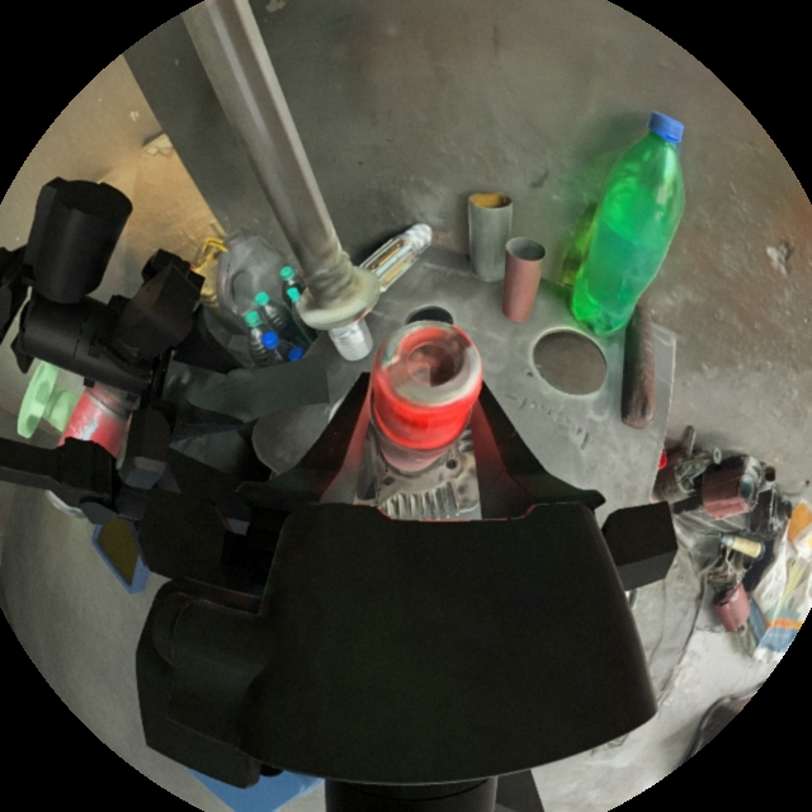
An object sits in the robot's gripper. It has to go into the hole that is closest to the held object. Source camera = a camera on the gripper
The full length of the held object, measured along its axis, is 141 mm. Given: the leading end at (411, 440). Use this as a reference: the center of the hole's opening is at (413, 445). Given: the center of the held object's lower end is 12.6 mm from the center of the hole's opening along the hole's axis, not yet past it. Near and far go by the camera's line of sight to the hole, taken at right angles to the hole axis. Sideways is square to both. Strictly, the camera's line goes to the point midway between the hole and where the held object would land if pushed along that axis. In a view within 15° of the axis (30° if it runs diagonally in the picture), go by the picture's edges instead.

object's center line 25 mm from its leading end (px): (412, 433)
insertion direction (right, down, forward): [0.15, 0.42, 0.89]
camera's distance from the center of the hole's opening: 24.6 cm
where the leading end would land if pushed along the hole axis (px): (413, 445)
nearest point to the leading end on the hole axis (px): (411, 440)
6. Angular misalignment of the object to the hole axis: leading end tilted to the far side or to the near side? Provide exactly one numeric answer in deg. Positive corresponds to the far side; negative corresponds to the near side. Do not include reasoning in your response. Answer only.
+12
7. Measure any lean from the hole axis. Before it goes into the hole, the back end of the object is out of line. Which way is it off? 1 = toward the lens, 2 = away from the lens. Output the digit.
1
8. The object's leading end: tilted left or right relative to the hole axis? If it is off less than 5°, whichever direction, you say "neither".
left
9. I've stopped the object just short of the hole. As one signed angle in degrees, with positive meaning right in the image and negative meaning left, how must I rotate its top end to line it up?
-7°
